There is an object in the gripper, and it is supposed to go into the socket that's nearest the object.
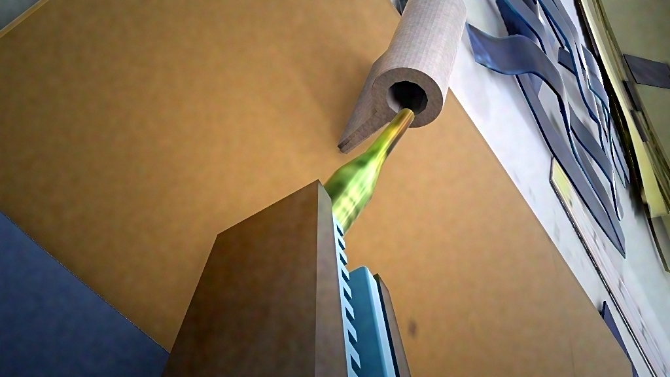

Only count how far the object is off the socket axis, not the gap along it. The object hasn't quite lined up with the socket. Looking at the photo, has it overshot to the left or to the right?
It has overshot to the right.
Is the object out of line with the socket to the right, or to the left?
right
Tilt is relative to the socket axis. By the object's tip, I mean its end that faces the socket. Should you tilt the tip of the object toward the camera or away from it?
toward
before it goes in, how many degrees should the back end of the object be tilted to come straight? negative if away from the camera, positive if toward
-2°
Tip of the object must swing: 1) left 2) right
1
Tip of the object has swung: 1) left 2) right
2
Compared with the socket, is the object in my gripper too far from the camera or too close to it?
It's too close to the camera.
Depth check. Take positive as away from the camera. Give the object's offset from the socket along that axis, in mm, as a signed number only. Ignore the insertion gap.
-1.1
